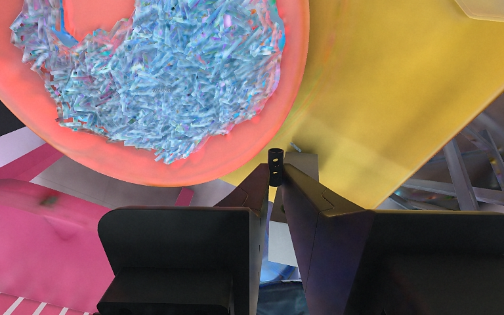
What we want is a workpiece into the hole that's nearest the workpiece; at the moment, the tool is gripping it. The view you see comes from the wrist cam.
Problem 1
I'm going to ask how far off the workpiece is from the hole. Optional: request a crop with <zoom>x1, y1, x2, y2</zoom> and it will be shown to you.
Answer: <zoom>210, 120, 330, 240</zoom>
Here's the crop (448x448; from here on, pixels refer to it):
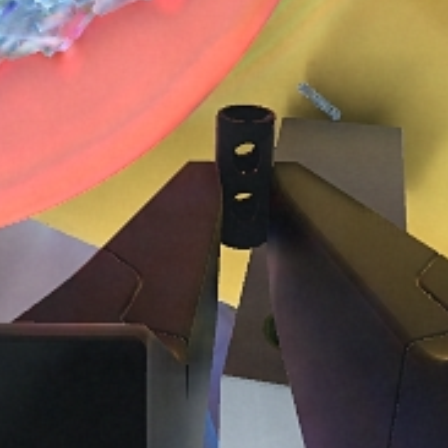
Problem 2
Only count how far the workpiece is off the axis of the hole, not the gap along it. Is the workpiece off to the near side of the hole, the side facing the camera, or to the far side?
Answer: near
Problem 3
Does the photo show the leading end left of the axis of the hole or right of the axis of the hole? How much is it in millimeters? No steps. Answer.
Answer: Left, 9.1 mm
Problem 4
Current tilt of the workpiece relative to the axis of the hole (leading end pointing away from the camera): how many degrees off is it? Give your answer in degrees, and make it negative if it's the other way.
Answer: -8.5
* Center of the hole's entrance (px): (297, 330)
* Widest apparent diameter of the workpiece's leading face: 57 px
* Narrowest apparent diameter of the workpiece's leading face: 26 px
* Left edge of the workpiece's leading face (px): (212, 235)
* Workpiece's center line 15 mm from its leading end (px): (245, 138)
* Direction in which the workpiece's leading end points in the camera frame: [0.00, 0.93, 0.36]
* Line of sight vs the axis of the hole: 47.6 degrees
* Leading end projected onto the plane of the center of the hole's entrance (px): (236, 345)
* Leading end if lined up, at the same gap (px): (306, 224)
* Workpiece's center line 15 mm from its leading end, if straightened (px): (244, 145)
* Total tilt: 8.5 degrees
